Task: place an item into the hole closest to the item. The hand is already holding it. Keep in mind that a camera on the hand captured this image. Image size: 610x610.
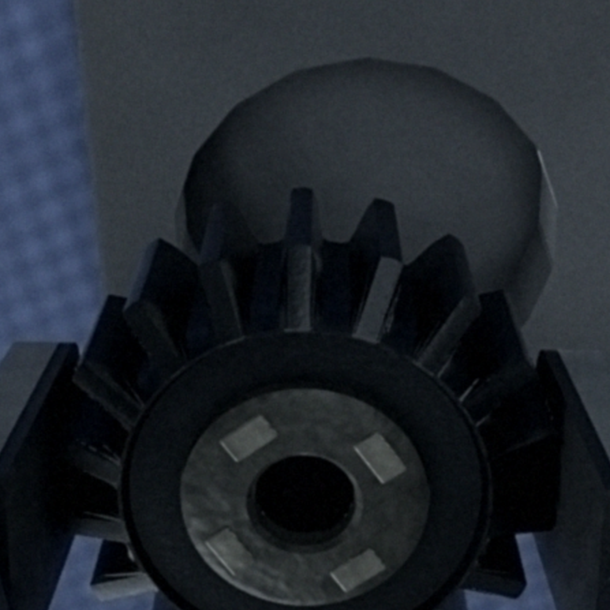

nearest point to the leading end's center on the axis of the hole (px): [376, 386]
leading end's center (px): [307, 401]
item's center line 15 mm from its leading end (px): [305, 466]
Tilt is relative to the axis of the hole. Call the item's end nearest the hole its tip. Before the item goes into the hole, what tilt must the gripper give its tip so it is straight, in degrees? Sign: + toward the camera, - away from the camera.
+7°
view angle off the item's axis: 27°
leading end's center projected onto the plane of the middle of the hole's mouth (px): [307, 252]
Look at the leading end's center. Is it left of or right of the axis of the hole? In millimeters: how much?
8 mm left
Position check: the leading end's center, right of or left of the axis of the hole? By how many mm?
8 mm left
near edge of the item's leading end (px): [297, 185]
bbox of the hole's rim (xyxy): [176, 57, 555, 401]
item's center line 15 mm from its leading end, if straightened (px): [306, 480]
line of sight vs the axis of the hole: 27°
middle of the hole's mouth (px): [365, 240]
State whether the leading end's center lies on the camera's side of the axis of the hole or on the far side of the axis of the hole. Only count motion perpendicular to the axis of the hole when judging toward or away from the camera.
far side
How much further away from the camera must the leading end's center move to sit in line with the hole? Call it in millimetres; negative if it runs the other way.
-2
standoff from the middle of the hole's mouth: 37 mm
